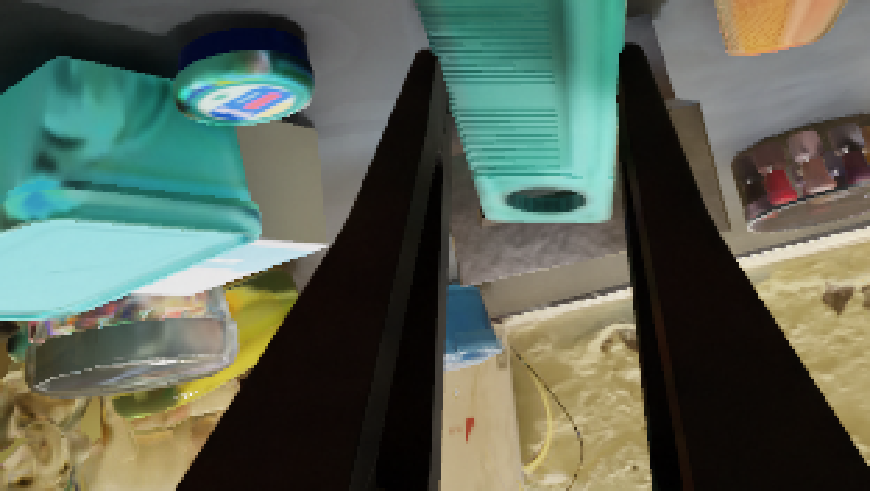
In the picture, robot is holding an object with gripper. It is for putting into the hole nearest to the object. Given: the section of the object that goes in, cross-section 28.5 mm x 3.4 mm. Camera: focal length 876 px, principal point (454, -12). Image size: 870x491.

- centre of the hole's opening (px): (535, 206)
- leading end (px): (548, 215)
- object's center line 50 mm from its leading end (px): (536, 131)
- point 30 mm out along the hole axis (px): (538, 228)
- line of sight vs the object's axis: 17.1°
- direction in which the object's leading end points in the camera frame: [0.14, 0.52, 0.84]
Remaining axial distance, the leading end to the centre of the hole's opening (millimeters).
Unclear from nearly end-on: about 4 to 27 mm. A side view would settle it.
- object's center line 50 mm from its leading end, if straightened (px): (557, 262)
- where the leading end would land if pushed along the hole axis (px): (546, 204)
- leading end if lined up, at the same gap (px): (536, 217)
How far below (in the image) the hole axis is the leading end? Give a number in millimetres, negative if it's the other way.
-0.5
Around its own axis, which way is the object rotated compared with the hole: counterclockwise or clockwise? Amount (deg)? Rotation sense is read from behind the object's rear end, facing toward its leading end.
clockwise, 12.2°
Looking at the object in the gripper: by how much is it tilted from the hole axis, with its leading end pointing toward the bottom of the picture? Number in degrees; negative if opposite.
25.8
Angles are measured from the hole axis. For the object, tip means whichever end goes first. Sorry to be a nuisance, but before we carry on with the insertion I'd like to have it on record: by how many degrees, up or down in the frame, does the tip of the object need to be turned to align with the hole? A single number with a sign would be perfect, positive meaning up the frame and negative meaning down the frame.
+25.8°
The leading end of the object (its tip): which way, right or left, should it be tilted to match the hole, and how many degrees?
Left, 3.9°
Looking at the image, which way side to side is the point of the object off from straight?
Right
